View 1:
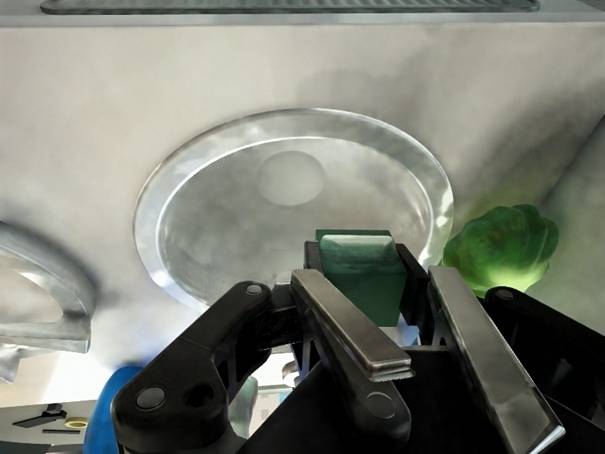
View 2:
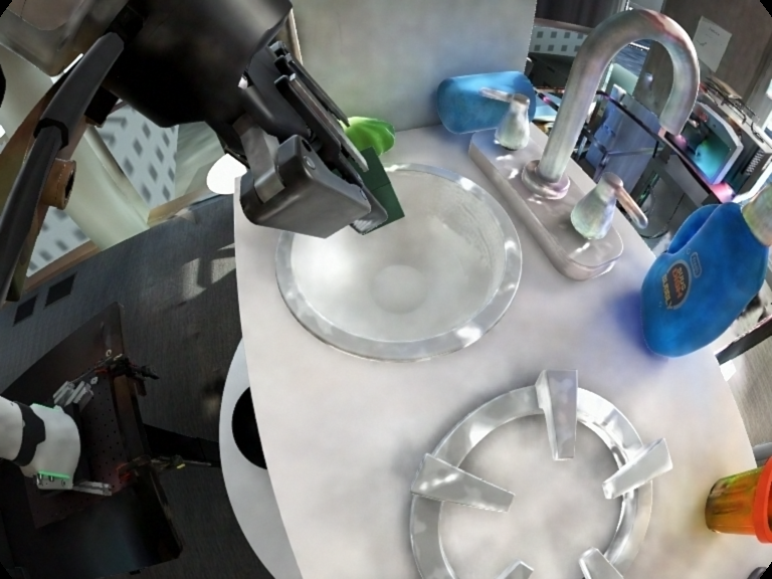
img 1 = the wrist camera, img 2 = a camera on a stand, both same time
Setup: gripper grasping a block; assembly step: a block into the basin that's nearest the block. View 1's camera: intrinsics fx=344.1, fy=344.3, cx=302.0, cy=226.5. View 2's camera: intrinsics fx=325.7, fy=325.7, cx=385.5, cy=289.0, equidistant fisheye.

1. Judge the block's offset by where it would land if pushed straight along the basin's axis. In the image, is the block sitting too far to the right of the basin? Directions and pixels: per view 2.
No

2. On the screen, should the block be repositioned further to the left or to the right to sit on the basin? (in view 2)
It should be repositioned further to the right.

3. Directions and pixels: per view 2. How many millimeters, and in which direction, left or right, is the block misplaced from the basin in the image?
14 mm, left

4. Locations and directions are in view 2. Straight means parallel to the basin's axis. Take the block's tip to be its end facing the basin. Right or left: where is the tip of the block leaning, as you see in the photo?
right

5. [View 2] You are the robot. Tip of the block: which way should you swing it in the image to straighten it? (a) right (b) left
b

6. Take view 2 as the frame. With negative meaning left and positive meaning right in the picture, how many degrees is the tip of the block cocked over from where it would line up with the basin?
14°

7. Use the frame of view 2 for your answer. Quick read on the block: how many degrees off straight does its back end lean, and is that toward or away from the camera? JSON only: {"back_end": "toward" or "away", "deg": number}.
{"back_end": "toward", "deg": 9}

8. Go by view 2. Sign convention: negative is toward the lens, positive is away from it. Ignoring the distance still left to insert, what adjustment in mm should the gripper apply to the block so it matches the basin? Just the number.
-23
